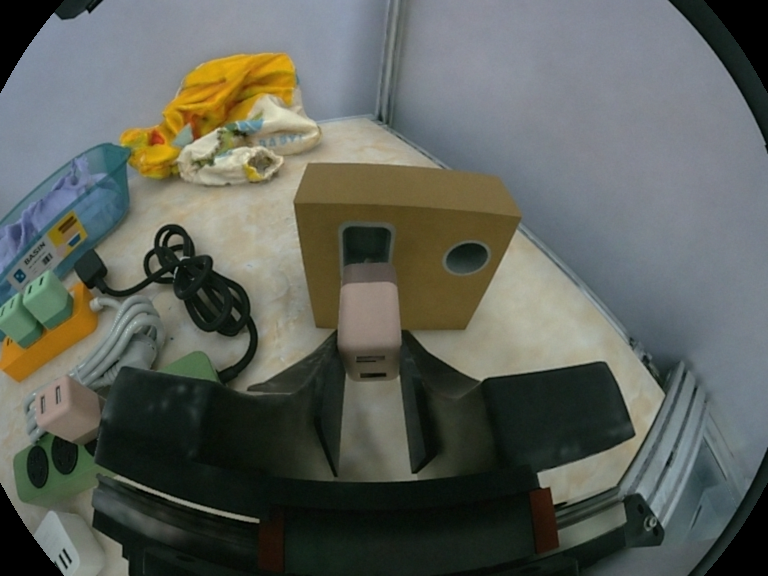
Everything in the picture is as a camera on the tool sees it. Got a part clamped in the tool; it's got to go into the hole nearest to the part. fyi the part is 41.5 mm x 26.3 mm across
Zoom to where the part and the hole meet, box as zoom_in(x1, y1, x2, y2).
zoom_in(230, 170, 480, 420)
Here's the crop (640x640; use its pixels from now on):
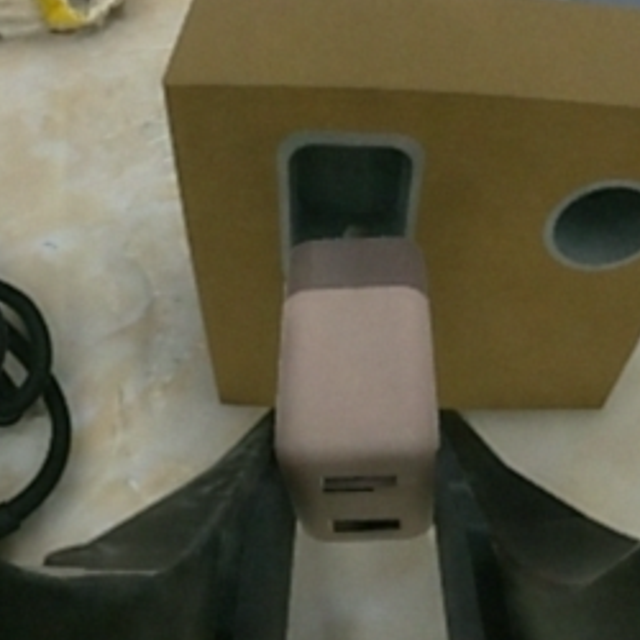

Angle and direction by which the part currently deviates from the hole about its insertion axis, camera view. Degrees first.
5.5° counterclockwise

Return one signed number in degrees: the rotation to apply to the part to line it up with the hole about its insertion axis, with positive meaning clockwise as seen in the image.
5.5

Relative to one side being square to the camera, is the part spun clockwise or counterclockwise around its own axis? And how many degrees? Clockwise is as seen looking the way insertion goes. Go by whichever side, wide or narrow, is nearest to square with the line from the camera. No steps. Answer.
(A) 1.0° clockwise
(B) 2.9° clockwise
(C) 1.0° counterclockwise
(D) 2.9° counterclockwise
D

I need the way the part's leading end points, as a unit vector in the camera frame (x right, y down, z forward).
[-0.04, -0.78, 0.63]

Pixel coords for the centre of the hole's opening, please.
(348, 216)

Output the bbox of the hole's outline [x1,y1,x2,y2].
[287, 143, 415, 279]

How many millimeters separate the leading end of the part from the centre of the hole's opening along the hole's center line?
8.2 mm

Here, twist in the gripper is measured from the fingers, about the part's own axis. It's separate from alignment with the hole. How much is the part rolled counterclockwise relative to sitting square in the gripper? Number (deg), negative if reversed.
0.6

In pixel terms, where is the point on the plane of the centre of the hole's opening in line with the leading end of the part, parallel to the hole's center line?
(359, 220)

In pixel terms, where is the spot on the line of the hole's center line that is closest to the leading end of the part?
(347, 242)

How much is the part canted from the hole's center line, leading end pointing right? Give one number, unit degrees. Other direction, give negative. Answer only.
-0.4

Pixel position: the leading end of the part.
(359, 246)

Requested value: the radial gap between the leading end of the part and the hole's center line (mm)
2.8 mm

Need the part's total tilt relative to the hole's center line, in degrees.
0.4°
